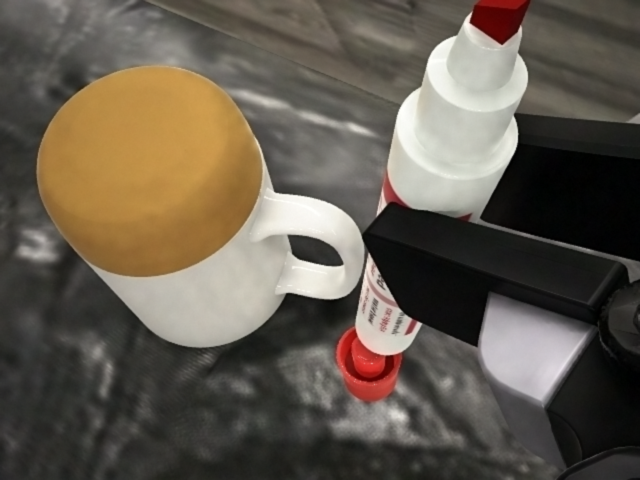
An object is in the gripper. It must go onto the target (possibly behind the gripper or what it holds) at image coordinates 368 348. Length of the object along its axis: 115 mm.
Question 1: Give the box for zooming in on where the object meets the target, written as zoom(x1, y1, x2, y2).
zoom(340, 260, 470, 390)
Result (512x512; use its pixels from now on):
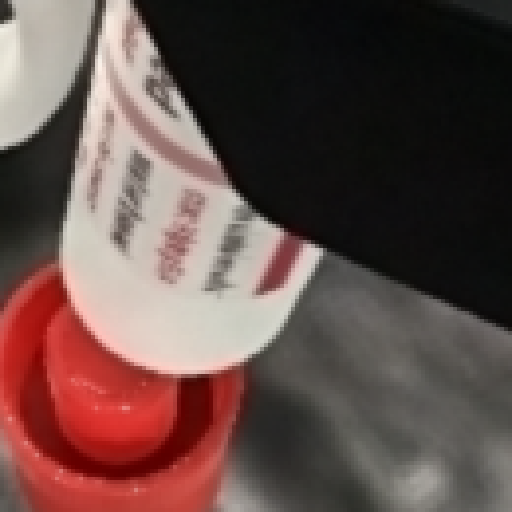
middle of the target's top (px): (112,347)
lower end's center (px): (179,260)
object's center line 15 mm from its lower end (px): (204,192)
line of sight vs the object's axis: 18.5°
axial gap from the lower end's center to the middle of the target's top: 2.4 mm
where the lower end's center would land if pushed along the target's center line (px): (178,272)
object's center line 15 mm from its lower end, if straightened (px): (180,181)
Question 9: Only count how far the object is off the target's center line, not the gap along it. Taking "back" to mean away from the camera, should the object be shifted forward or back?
forward
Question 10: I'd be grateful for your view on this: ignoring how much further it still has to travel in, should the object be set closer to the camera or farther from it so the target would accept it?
closer
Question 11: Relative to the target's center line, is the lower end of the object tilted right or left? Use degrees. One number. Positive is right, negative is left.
-5.7
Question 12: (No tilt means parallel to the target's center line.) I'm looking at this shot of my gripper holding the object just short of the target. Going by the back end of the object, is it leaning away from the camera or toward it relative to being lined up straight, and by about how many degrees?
Toward the camera, 2.8°
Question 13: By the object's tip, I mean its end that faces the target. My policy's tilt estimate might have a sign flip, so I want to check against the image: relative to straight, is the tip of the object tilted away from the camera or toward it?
The tip is tilted away from the camera.
